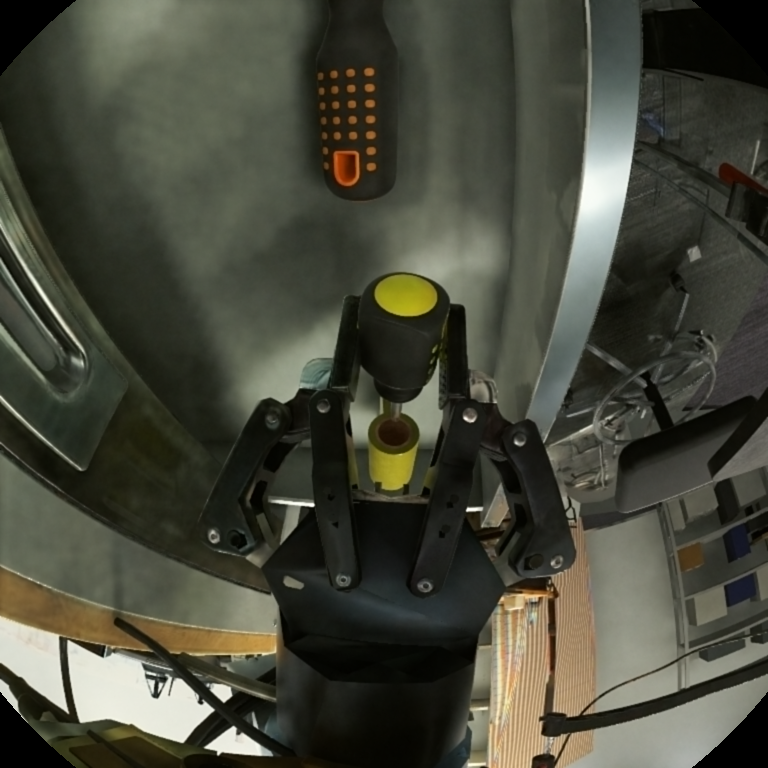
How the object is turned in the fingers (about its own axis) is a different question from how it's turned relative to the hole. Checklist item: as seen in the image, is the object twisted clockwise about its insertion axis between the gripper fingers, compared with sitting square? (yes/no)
Yes
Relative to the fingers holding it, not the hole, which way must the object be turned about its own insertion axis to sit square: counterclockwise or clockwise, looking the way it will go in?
Counterclockwise
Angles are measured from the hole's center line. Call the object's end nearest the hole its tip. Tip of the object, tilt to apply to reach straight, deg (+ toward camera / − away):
8°
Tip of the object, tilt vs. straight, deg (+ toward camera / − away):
-8°
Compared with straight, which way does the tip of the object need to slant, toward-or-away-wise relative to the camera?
Toward the camera
